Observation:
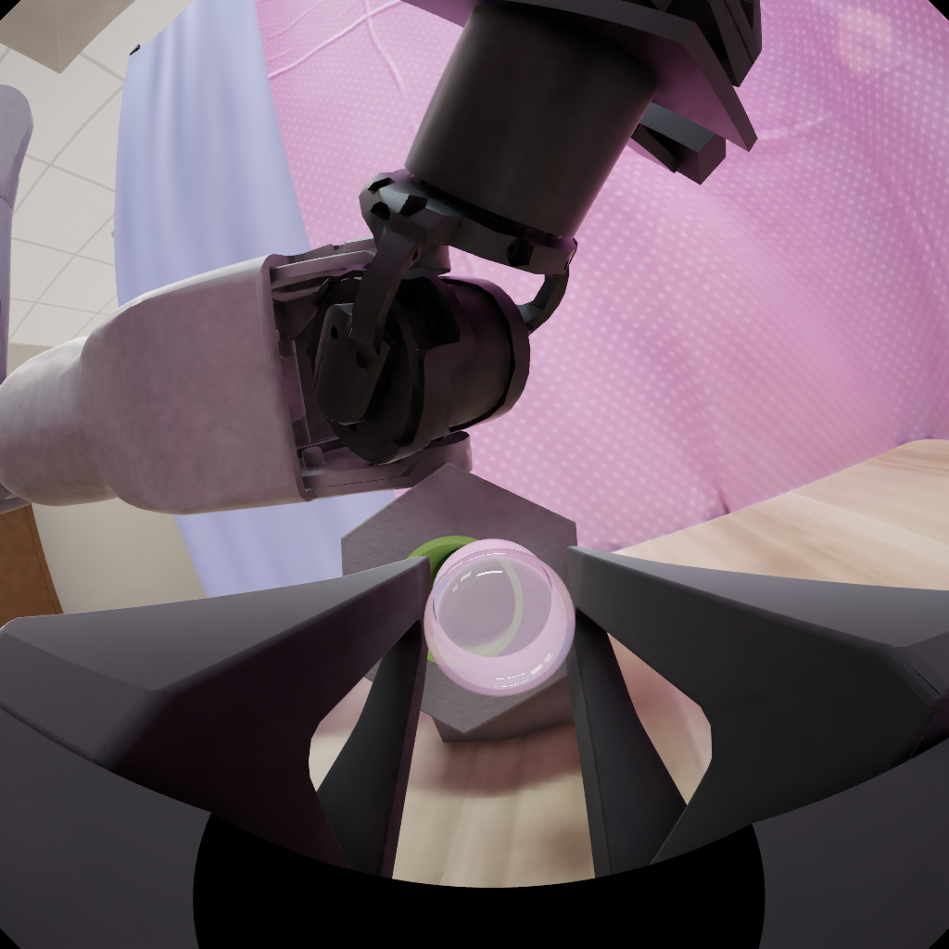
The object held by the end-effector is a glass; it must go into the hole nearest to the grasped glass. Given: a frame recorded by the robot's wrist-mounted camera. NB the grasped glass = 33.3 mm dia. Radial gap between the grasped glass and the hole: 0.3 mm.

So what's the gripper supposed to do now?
Swing the glass's tail end 8° to the left, pivoting on its leading end. Shift the glass 11 mm to the left and 2 mm toward the bottom of the picture. Then slide it straight in.
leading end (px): [492, 599]
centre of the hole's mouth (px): [455, 602]
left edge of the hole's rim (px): [399, 600]
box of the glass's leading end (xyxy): [431, 539, 553, 658]
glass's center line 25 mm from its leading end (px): [494, 608]
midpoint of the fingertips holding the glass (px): [496, 582]
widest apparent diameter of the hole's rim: 118 px
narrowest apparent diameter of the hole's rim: 114 px
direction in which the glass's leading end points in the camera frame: [0.02, 0.20, 0.98]
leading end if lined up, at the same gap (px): [452, 604]
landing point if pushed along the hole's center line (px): [494, 598]
